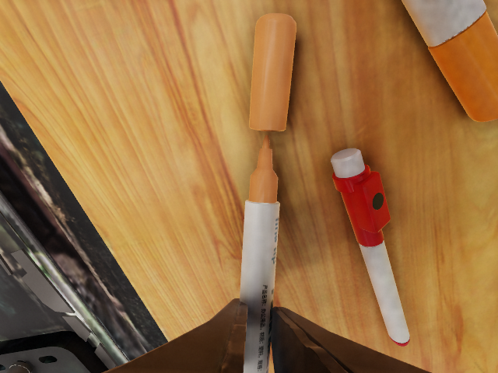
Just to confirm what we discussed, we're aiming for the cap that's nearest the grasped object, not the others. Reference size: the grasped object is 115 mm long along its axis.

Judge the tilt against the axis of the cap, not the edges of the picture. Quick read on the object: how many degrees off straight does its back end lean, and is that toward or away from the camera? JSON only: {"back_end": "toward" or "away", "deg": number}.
{"back_end": "toward", "deg": 19}
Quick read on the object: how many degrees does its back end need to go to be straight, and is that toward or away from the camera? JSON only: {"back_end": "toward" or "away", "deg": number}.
{"back_end": "away", "deg": 19}
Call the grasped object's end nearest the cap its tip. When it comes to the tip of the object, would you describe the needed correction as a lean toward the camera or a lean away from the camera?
Toward
